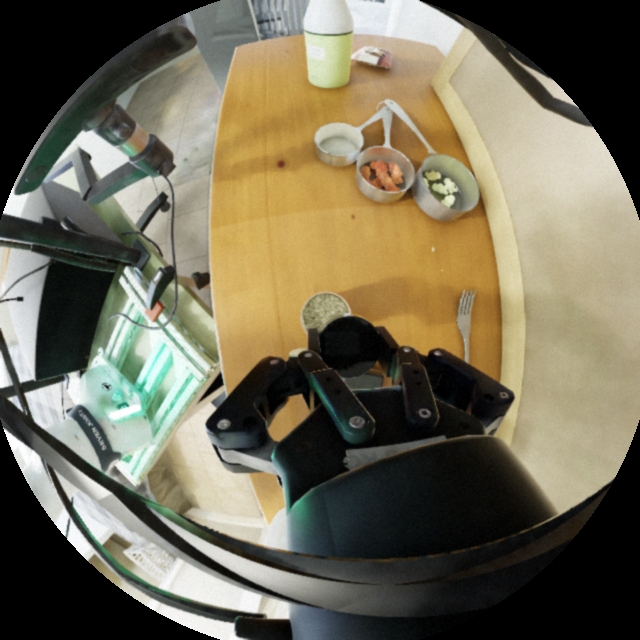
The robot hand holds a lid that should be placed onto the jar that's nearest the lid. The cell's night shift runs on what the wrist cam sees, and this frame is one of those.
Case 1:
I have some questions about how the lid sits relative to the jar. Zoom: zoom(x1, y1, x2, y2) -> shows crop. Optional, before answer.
zoom(290, 260, 430, 400)
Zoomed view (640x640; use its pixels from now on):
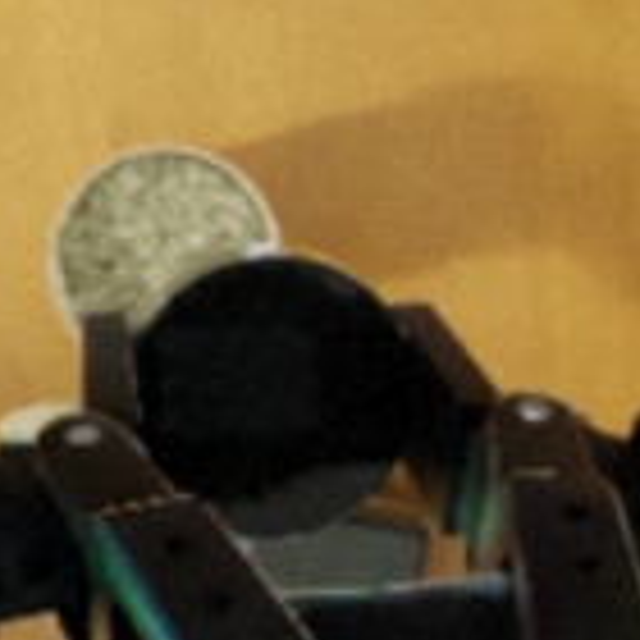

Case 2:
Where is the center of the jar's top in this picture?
(163, 261)

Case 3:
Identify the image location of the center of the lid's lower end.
(261, 382)

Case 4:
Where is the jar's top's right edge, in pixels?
(268, 261)

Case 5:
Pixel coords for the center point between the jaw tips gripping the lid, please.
(255, 360)

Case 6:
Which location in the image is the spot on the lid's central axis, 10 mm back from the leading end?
(271, 400)

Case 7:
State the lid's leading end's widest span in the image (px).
280 px

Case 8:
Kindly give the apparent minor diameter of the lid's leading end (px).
264 px

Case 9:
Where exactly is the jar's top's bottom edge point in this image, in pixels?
(163, 365)

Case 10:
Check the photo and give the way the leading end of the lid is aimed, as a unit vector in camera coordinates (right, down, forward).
[-0.03, -0.18, 0.98]

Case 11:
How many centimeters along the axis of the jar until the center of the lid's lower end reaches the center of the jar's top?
Unclear when looking along the axis: probably 1.30 to 3.30 cm. A look from the side would help.

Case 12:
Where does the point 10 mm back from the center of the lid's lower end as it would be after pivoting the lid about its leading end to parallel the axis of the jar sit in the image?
(267, 392)

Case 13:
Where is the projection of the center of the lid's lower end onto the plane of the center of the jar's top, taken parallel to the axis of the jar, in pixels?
(251, 366)

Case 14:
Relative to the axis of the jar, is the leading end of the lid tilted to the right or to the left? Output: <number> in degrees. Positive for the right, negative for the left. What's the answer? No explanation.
-3

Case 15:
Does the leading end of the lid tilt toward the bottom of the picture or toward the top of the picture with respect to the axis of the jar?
up

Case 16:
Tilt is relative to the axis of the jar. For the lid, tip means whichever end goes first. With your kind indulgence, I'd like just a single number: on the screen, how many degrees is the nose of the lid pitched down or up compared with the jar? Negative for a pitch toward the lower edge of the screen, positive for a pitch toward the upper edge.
+8°

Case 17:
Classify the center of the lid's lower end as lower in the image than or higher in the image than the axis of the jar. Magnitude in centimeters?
lower, 1.87 cm

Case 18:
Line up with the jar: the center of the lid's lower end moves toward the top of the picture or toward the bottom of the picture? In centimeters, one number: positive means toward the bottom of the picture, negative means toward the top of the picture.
-1.87
